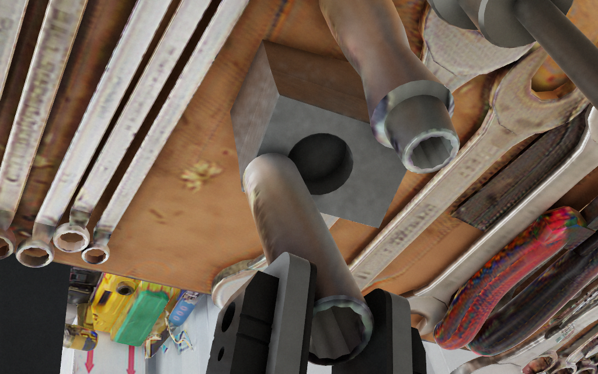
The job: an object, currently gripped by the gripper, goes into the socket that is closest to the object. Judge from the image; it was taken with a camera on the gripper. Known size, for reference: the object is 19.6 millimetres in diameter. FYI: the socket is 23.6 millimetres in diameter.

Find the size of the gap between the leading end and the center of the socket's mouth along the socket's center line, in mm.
1.5 mm
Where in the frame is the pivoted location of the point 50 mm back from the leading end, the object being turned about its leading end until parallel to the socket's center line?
x=288, y=261
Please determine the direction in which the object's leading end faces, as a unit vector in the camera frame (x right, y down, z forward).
[-0.20, -0.38, 0.90]
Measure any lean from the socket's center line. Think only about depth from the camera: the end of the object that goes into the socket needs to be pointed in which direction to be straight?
Toward the camera
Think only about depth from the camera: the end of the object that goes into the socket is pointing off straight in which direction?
Away from the camera
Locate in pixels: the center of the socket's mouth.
x=319, y=164
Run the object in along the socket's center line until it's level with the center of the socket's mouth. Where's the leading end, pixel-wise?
x=270, y=177
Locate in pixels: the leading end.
x=271, y=179
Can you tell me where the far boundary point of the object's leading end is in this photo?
x=279, y=204
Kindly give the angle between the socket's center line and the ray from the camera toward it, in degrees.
27 deg
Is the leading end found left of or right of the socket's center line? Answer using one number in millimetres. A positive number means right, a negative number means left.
-17.6
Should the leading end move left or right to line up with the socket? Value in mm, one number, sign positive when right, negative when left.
17.6
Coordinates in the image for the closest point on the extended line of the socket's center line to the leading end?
x=320, y=166
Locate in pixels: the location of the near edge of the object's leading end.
x=262, y=154
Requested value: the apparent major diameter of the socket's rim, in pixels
69 px
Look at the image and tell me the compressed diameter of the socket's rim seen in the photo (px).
61 px
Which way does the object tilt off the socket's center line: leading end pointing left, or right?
left
